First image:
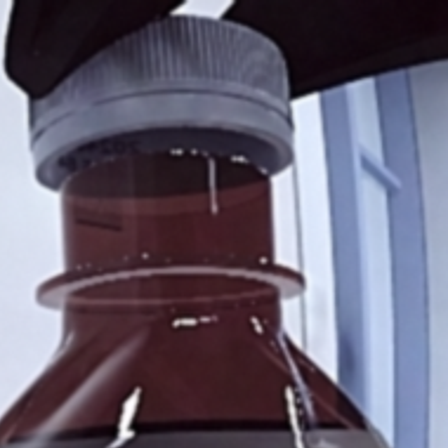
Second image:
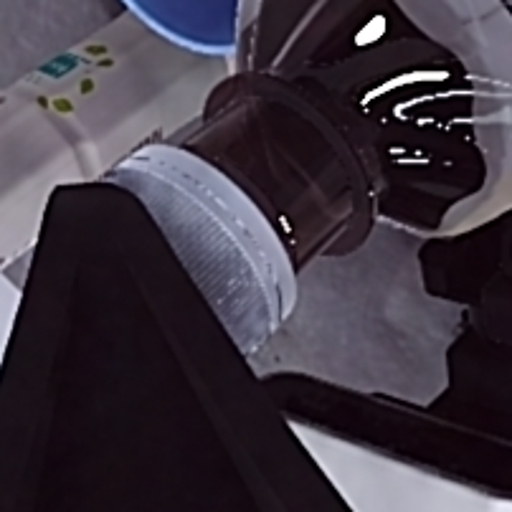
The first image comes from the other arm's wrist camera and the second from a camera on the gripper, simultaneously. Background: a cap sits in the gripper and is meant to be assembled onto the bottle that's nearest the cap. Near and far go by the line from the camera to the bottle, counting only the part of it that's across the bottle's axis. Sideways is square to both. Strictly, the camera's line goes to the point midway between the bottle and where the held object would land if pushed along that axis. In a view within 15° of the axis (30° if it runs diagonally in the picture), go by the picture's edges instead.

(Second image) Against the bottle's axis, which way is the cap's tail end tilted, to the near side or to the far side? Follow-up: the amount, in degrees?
4° to the far side

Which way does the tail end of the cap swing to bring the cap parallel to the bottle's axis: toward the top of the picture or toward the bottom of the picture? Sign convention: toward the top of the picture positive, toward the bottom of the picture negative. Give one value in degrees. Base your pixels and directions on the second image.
1

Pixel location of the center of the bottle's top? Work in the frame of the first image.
(165, 186)

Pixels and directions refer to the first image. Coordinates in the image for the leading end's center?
(164, 166)

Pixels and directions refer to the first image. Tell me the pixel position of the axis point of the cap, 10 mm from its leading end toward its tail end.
(158, 99)

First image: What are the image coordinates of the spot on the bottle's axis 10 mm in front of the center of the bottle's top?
(162, 119)

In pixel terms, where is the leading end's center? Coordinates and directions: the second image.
(210, 235)

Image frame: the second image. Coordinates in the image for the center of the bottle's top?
(224, 222)

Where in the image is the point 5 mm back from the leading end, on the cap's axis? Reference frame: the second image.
(185, 258)

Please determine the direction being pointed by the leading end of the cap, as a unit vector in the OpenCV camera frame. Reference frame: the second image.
[0.66, -0.62, 0.43]

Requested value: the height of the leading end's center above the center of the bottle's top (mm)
2.9

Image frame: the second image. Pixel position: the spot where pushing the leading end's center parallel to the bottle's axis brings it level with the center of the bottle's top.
(224, 223)

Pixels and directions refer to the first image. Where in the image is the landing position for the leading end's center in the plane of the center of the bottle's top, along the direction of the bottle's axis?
(165, 186)
